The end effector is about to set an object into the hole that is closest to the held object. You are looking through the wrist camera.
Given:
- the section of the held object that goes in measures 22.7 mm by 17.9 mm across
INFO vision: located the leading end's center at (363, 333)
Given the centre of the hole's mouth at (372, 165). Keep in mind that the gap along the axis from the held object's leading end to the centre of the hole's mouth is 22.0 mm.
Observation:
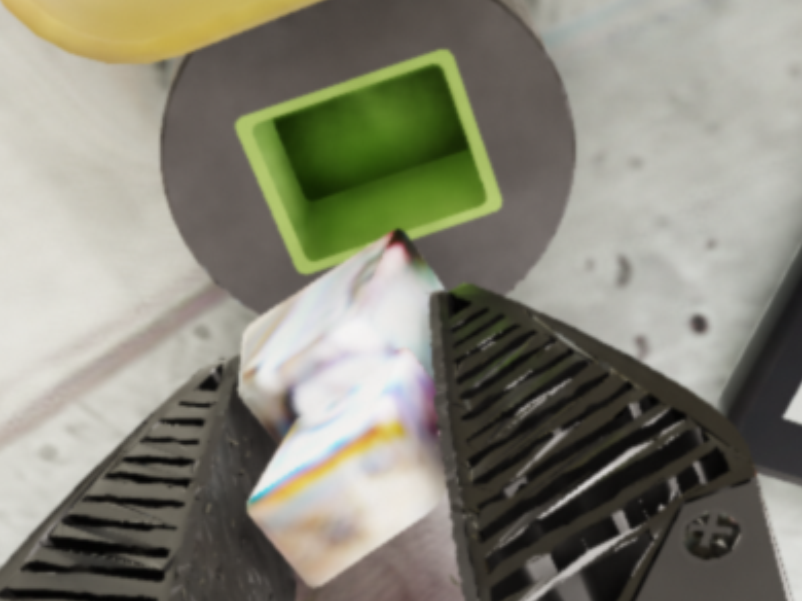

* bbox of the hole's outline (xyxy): [249, 61, 489, 264]
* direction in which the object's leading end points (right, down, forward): [-0.16, -0.38, 0.91]
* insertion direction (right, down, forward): [-0.14, -0.50, 0.86]
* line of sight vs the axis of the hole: 22 degrees
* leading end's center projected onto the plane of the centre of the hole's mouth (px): (357, 254)
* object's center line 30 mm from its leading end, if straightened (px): (375, 473)
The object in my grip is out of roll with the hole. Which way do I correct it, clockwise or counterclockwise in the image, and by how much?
Clockwise, by 14°.
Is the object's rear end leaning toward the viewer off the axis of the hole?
yes
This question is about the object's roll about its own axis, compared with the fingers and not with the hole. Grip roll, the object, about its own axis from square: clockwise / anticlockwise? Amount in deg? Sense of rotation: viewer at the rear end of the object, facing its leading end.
anticlockwise, 14 degrees
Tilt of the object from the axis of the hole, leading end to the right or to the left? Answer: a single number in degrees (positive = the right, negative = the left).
-1
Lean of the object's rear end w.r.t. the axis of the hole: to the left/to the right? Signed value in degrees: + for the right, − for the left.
1
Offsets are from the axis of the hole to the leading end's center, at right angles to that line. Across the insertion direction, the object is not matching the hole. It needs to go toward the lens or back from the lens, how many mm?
Toward the lens, 12.2 mm.
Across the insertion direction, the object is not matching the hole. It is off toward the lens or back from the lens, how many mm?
Back from the lens, 12.2 mm.
